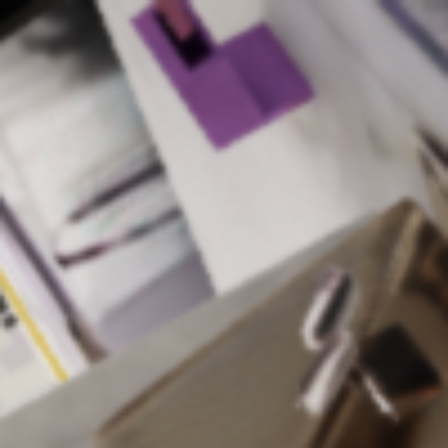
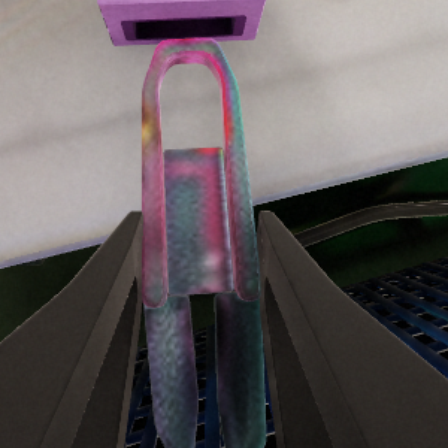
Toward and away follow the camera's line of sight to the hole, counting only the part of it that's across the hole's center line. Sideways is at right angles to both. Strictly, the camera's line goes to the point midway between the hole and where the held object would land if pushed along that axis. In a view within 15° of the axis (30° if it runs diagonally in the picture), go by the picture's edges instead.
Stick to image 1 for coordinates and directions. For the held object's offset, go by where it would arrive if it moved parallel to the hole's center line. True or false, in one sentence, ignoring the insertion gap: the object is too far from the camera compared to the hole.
True, it is too far from the camera.

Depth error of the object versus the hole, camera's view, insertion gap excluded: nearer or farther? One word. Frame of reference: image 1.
farther

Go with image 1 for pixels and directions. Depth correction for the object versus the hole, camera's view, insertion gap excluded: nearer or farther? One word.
nearer

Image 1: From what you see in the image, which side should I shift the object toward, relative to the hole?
The left

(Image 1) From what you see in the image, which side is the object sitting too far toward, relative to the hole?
The right
